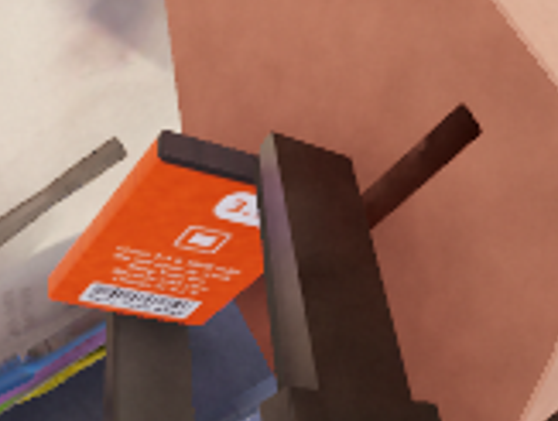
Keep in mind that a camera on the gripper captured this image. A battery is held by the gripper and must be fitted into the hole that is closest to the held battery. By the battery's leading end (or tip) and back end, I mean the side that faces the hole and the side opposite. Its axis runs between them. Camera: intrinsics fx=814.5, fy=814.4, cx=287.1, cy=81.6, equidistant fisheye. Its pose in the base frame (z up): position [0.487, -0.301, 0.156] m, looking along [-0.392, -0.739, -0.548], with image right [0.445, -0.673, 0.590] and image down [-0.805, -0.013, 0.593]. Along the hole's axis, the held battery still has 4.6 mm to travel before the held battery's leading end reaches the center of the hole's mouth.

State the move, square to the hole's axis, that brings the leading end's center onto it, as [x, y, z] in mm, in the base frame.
[21.8, 0.0, 10.1]
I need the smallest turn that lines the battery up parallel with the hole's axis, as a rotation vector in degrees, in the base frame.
[23, 0, 3]
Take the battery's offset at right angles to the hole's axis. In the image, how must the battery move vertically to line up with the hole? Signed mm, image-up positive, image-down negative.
+5.5 mm
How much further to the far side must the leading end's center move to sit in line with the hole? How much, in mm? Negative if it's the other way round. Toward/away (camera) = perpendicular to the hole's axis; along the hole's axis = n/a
-23.4
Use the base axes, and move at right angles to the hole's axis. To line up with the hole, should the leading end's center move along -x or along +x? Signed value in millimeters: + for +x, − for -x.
21.8
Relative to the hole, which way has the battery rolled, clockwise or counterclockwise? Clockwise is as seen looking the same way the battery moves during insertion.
Clockwise
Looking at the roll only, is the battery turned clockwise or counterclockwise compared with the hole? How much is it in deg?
3° clockwise
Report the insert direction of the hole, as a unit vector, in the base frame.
[0.00, -1.00, 0.00]
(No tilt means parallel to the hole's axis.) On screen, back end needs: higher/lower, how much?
Lower, 20°
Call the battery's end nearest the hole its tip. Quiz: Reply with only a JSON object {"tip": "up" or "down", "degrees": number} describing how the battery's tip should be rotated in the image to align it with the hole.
{"tip": "up", "degrees": 20}
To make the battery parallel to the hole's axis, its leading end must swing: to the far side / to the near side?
Far side
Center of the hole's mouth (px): [369, 209]
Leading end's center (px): [264, 260]
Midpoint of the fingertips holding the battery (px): [213, 249]
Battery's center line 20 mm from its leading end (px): [169, 240]
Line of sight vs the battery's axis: 59°
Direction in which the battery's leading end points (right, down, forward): [0.83, 0.28, 0.49]
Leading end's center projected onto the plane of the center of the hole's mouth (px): [280, 257]
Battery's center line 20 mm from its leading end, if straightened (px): [183, 276]
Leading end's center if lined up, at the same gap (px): [353, 211]
